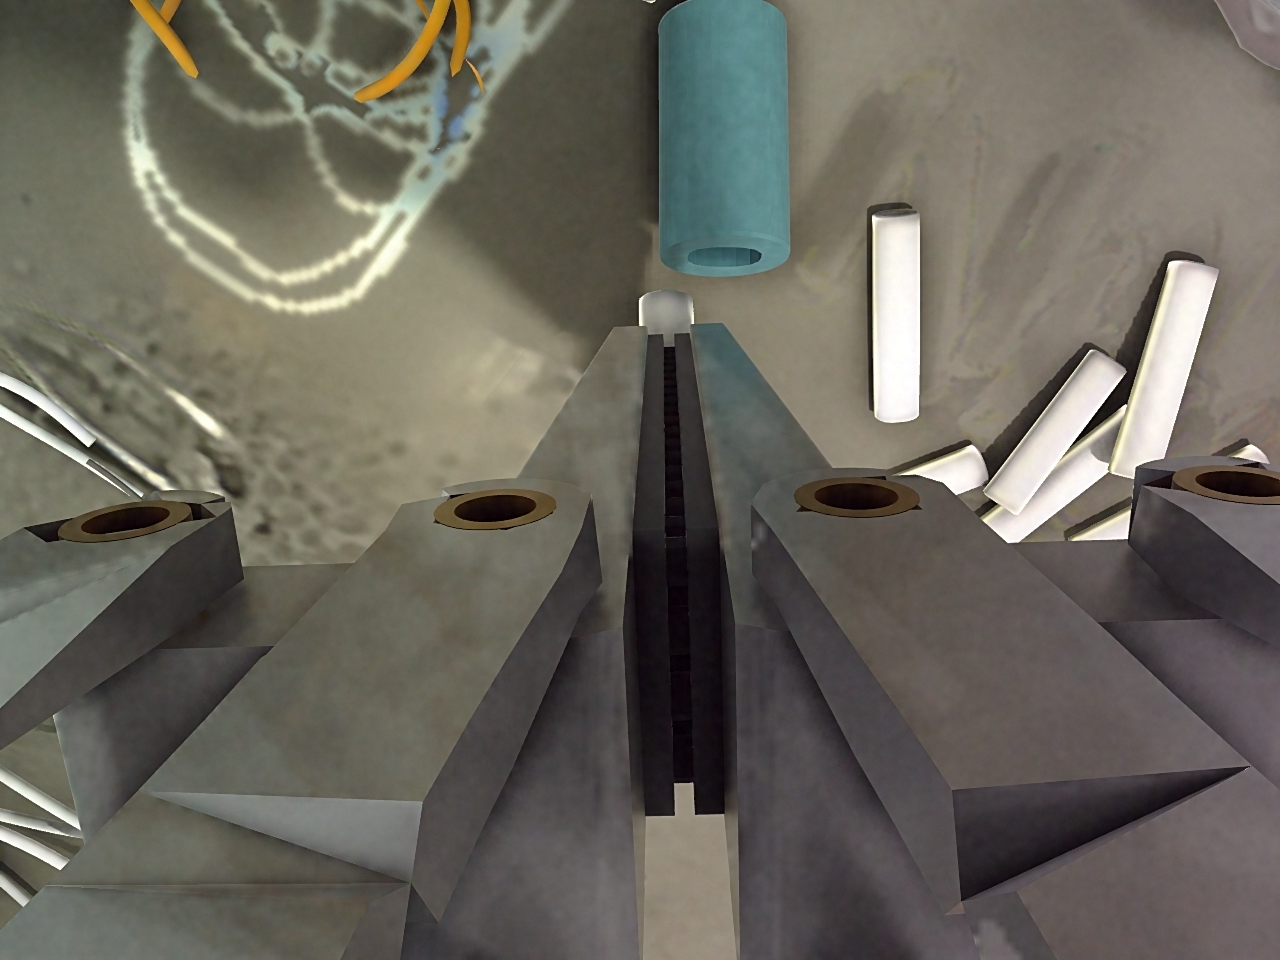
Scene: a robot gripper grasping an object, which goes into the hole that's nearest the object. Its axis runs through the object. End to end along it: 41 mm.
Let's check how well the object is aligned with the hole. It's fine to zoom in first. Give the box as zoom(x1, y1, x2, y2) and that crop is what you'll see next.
zoom(470, 190, 790, 510)
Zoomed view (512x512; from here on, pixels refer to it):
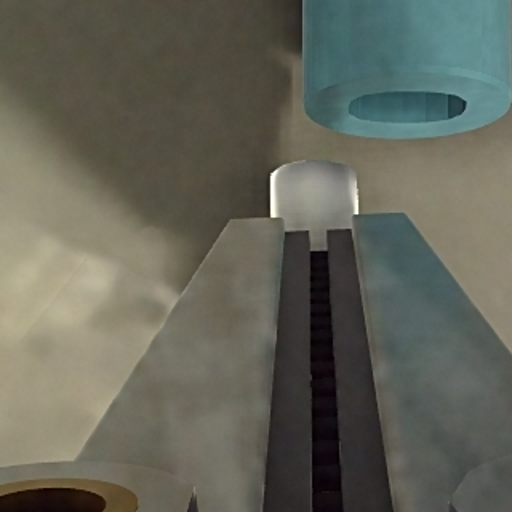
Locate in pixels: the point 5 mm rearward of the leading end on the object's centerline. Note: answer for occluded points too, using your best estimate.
(315, 223)
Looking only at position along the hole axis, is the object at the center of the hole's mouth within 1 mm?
No
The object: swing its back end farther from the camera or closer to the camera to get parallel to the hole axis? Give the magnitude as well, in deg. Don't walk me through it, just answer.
14° farther
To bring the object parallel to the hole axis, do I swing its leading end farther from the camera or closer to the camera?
Closer
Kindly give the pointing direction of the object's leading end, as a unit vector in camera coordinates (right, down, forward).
[-0.03, -0.94, 0.35]
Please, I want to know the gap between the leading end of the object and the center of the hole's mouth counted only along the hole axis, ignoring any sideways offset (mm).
4.8
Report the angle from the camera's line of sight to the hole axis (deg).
72
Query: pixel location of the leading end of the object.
(313, 175)
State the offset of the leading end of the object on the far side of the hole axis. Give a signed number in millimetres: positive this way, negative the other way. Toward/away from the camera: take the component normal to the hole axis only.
4.2
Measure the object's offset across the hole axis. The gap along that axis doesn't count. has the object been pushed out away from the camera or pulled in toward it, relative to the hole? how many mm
pushed out away from the camera, 4.2 mm
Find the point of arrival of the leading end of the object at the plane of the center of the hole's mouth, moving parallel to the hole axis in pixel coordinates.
(313, 124)
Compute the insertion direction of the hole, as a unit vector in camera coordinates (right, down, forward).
[0.00, -0.99, 0.11]
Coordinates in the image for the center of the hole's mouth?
(407, 107)
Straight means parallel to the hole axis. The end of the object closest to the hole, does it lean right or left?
It leans left.
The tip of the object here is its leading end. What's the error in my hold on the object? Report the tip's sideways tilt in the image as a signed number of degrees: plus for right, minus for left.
-2°
